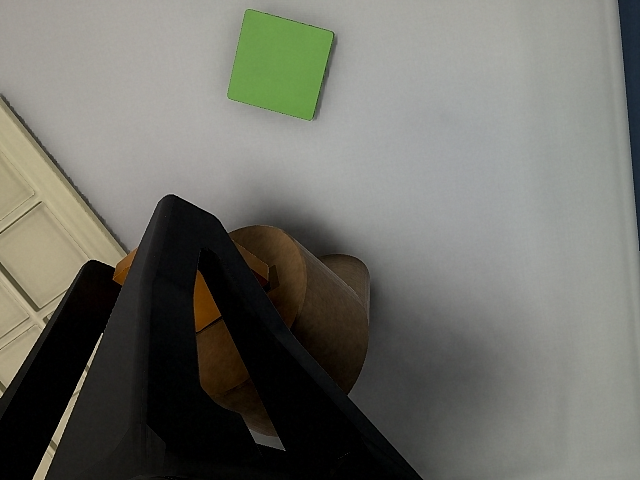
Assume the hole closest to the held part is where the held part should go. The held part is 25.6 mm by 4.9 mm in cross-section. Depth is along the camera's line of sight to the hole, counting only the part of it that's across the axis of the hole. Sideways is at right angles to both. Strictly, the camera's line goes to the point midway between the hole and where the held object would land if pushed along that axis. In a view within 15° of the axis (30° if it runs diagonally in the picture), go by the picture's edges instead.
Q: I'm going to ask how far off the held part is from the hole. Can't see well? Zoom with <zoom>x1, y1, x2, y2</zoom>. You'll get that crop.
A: <zoom>150, 200, 390, 440</zoom>
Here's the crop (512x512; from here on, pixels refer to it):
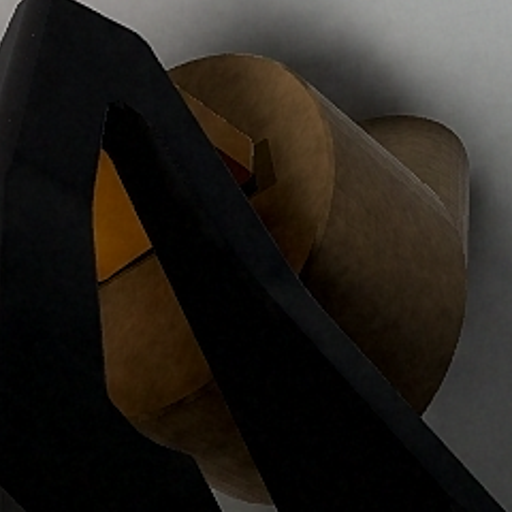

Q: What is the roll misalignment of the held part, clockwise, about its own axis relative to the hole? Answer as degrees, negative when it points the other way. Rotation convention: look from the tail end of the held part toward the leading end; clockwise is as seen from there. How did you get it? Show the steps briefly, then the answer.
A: Across its leading end, its midline runs from (100, 268) to (257, 159)
Matched to the hole, that would run from (100, 275) to (256, 153)
So it's rolled about 4° clockwise
=> 4

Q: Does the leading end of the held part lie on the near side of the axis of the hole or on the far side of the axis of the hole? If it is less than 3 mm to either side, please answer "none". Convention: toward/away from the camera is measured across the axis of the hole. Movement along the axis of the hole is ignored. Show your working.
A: Leading end at (176, 215), hole at (162, 226)
Gap along the axis ≈ 2.9 mm
Pushed straight in, it lands at (192, 226)
Its miss has a component of 24.5 px to the near side
Scale that way ≈ 5.7 px/mm
Offset = 24.5 / 5.7 = 4.3 mm
=> Near side

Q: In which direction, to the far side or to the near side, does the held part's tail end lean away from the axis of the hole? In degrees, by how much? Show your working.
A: Leading end at (176, 215)
10 mm back along its center line: (108, 170)
If it were straight, that would be at (118, 175)
The difference has a component of 12.2 px to the far side
At about 5.67 px/mm, that's 12.2 / 5.67 = 2.2 mm
Its tail end leans asin(2.2 / 10) = 13° that way, so its leading end points to the near side
=> Far side, 13°

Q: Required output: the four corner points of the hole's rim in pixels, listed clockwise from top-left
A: (74, 259), (249, 152), (257, 190), (77, 298)

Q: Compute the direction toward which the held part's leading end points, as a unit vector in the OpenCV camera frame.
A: [0.67, 0.53, 0.51]

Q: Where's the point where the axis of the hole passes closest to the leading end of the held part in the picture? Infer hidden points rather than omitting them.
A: (146, 215)
